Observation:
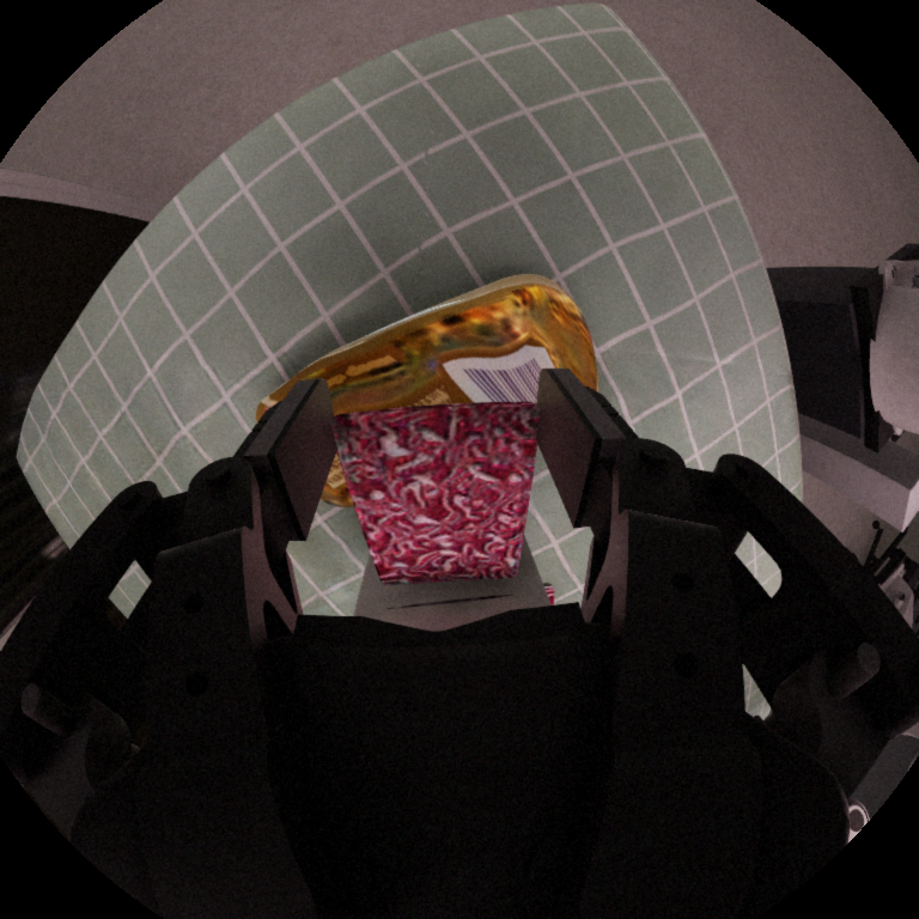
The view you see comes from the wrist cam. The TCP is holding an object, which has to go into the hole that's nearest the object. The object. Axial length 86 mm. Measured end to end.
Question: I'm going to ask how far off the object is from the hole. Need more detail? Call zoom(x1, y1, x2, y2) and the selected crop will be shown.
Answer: zoom(240, 360, 610, 730)
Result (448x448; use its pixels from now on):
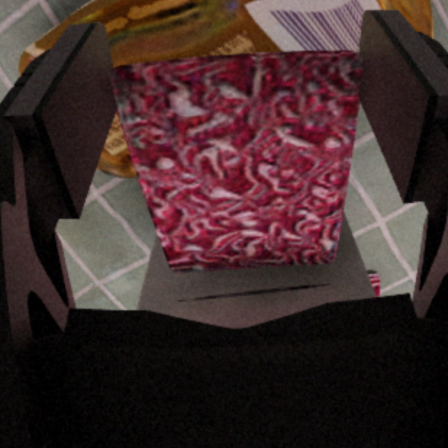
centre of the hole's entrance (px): (256, 292)
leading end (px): (253, 268)
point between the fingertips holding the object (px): (234, 59)
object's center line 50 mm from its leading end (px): (244, 172)
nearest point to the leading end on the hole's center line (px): (252, 268)
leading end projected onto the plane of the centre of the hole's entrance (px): (256, 292)
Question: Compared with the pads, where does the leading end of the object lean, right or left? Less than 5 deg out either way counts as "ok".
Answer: ok
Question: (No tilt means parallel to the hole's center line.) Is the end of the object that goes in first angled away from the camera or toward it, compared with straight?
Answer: away
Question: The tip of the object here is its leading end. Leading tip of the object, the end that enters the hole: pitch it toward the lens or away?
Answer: Toward the lens
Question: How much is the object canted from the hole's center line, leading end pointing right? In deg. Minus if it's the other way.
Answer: -2
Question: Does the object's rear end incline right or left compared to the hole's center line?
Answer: right
